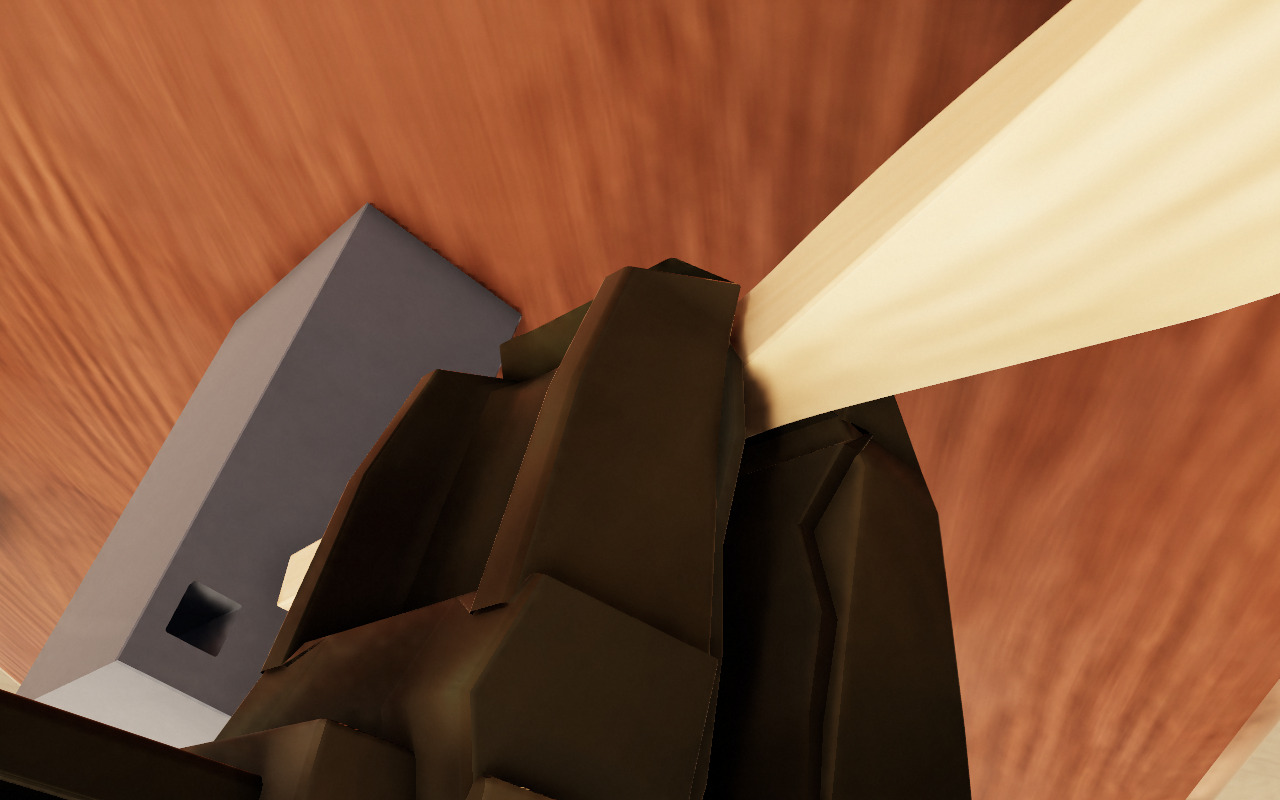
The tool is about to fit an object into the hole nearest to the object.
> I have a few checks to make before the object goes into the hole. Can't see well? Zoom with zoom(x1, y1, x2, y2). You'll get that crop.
zoom(70, 500, 320, 750)
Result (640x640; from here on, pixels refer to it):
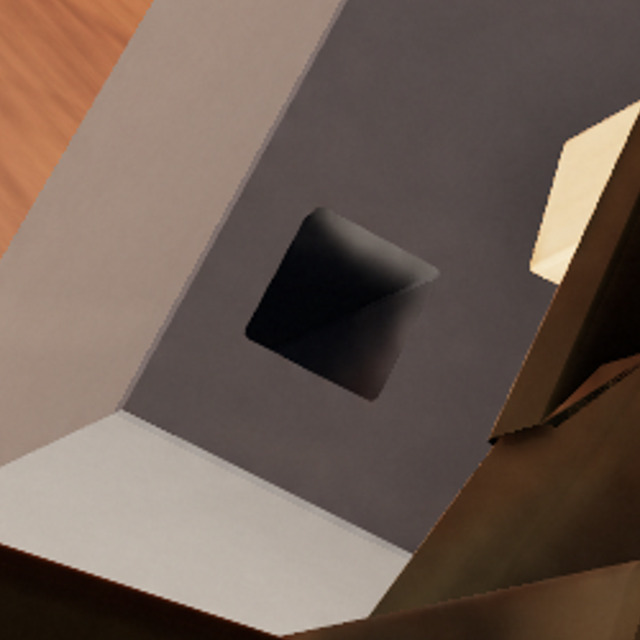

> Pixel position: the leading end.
(612, 232)

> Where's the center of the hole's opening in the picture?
(344, 302)

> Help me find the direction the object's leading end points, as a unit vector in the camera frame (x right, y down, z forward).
[-0.64, 0.32, 0.70]

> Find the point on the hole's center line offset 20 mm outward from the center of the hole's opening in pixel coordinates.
(517, 220)

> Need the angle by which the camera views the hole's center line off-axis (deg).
22°

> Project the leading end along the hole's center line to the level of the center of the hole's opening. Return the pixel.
(367, 340)

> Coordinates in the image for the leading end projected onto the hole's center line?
(585, 188)

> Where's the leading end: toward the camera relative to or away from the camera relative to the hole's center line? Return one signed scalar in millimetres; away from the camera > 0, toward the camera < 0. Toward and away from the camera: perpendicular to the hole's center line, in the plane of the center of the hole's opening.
0

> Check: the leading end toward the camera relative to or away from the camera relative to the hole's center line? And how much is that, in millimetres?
0 mm

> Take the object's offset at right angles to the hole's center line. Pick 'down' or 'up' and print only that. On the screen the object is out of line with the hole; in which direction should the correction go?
up

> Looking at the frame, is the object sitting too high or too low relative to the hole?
Too low

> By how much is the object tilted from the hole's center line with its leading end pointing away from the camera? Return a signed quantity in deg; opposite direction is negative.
-2

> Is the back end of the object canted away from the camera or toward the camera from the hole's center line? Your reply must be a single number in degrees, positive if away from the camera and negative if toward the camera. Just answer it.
2

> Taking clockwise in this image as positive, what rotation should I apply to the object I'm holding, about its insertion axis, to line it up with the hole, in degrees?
+9°

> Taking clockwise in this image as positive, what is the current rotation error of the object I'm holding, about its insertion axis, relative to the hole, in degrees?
-9°
